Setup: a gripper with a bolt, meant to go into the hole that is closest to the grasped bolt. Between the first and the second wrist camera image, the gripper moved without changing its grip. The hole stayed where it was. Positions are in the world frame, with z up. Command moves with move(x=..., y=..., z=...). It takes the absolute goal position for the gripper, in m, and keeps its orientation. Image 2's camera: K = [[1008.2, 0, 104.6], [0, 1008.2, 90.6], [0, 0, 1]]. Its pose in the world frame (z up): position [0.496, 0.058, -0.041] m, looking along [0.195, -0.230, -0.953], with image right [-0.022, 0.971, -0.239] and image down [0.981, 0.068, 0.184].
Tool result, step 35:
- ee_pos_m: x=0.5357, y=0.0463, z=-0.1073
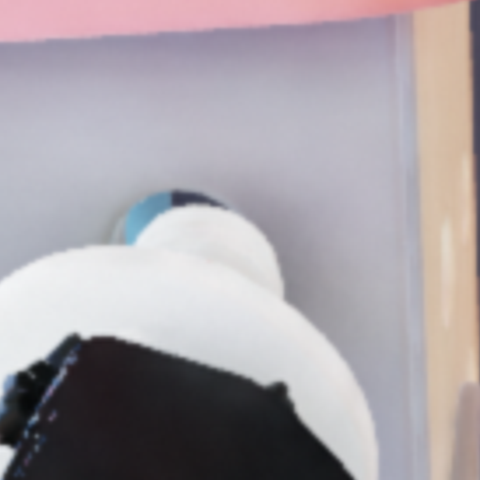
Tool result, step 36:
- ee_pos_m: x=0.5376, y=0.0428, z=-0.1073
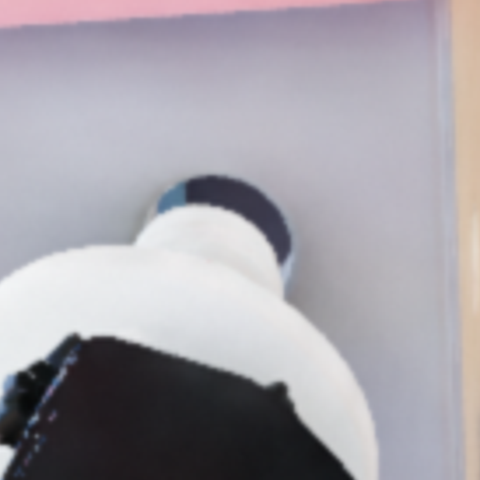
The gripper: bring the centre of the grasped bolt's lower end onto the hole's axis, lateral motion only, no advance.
move(x=0.5379, y=0.0429, z=-0.1073)
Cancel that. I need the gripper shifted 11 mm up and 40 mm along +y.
move(x=0.5376, y=0.0828, z=-0.0963)
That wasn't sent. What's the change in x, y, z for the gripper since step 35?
x=0.0019, y=-0.0035, z=0.0000
